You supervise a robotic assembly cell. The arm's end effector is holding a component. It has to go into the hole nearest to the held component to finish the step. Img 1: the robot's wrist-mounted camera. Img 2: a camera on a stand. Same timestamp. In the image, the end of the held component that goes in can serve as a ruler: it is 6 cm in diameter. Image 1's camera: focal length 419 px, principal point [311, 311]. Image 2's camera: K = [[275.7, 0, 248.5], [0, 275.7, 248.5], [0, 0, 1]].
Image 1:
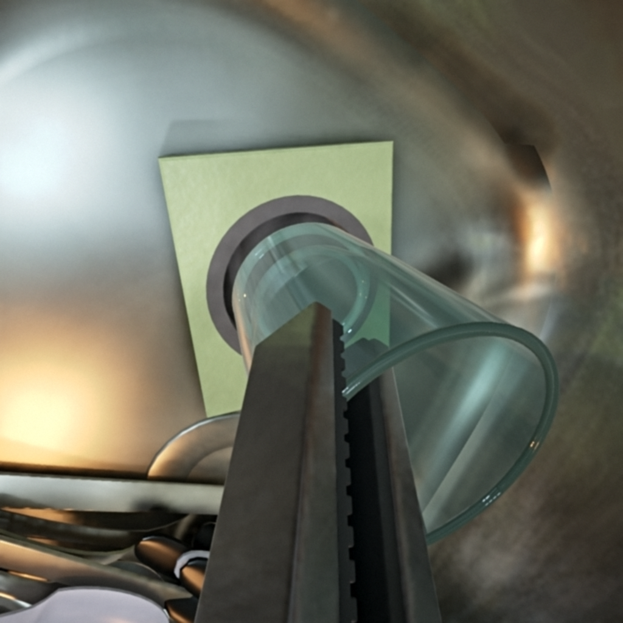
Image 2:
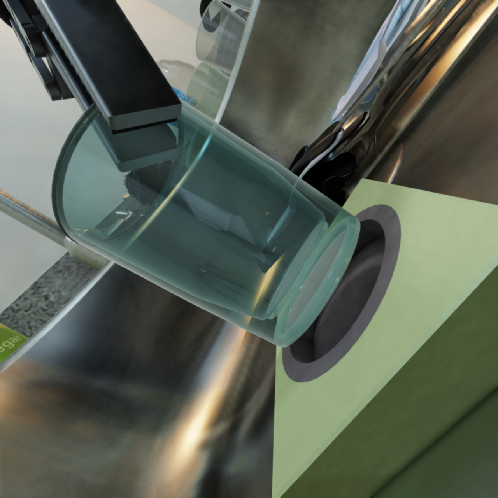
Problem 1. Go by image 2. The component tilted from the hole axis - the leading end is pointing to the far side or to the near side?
Near side
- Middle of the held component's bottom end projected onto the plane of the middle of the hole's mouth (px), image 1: [299, 287]
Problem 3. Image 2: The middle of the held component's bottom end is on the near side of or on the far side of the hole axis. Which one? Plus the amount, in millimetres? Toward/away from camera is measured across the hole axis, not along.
Far side, 0.1 mm
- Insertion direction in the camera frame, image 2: [0.88, 0.48, 0.05]
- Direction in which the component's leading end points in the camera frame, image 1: [-0.34, -0.47, 0.81]
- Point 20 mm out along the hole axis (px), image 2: [285, 263]
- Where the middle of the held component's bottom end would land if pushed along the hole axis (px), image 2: [328, 288]
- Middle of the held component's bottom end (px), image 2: [318, 283]
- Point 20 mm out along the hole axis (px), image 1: [314, 303]
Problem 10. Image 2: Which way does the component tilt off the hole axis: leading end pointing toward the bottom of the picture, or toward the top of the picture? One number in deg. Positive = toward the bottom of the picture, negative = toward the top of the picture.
2
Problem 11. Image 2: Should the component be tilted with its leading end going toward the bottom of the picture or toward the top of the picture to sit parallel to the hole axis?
Up
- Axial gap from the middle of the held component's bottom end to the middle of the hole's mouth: 4.6 mm
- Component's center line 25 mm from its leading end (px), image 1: [325, 320]
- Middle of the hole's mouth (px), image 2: [329, 287]
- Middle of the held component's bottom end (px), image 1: [302, 290]
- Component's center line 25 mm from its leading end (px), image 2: [264, 251]
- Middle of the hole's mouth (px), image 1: [298, 287]
